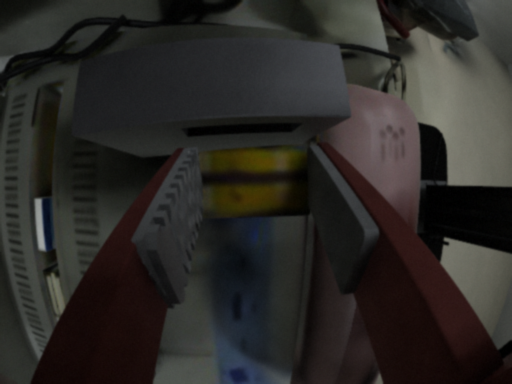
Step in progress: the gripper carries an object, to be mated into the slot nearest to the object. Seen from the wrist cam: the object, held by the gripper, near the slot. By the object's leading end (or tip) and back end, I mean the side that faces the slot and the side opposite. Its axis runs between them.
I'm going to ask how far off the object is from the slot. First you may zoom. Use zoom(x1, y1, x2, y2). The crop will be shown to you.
zoom(120, 50, 410, 340)
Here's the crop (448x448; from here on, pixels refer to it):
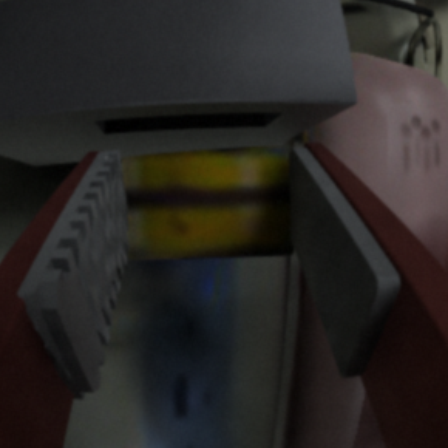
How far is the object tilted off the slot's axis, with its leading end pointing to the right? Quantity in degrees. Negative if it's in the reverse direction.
0
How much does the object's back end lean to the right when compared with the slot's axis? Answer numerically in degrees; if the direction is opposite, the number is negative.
0
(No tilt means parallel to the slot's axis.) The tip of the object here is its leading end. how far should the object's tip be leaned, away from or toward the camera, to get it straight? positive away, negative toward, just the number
+3°
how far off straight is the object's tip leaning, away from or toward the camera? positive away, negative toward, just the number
-3°
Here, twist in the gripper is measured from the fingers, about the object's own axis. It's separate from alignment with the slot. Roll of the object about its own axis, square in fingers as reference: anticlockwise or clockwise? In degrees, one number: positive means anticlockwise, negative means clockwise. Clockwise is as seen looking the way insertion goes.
3
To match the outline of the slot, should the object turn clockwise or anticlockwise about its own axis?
Clockwise
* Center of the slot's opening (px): [187, 122]
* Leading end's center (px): [205, 151]
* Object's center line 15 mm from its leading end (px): [209, 221]
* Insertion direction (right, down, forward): [-0.06, -1.00, -0.04]
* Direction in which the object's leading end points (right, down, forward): [-0.07, -0.99, -0.09]
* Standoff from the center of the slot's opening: 7 mm
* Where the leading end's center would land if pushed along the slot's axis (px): [203, 121]
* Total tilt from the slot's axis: 3 degrees
